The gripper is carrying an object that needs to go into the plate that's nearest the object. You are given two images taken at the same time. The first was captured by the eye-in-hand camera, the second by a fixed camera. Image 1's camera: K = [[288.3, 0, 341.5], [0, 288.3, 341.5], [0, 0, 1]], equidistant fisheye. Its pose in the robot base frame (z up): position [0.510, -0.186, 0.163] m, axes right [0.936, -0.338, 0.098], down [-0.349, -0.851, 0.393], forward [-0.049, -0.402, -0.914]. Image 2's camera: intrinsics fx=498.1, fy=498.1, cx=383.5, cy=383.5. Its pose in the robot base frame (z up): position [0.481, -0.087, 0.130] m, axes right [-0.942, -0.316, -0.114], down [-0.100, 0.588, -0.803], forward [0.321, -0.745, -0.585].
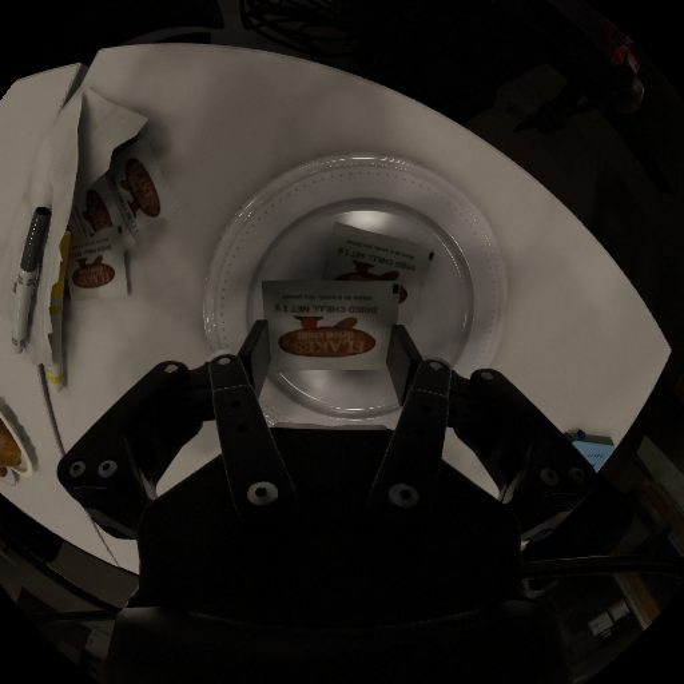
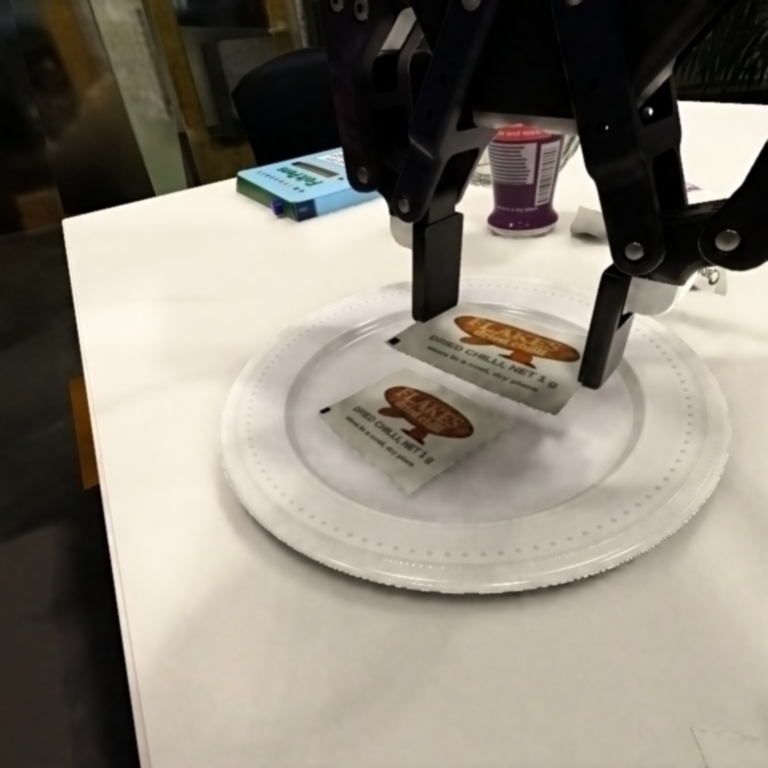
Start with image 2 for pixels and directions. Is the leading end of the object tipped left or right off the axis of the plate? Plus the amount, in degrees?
Left, 5 degrees

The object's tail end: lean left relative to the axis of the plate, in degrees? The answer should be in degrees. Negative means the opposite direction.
-5

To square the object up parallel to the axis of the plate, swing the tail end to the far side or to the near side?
Near side

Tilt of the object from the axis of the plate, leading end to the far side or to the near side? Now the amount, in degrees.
Near side, 2 degrees

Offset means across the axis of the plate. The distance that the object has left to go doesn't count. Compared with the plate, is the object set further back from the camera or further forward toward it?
Further forward

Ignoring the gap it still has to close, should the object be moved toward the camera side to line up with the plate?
No
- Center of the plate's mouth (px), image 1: [369, 325]
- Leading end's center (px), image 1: [330, 327]
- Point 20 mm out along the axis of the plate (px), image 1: [376, 338]
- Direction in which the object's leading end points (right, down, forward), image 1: [-0.04, -0.46, 0.89]
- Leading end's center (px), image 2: [498, 350]
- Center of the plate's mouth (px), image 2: [454, 372]
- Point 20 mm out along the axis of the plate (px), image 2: [452, 329]
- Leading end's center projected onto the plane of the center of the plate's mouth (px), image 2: [497, 400]
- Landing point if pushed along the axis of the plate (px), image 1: [327, 313]

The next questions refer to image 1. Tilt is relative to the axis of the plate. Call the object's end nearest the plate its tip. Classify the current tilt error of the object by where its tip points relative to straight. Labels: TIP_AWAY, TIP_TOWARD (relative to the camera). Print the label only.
TIP_TOWARD

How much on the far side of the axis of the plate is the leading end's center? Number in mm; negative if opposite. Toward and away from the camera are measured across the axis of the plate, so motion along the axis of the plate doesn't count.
-15.1

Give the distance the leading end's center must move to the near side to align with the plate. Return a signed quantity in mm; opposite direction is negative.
-15.1
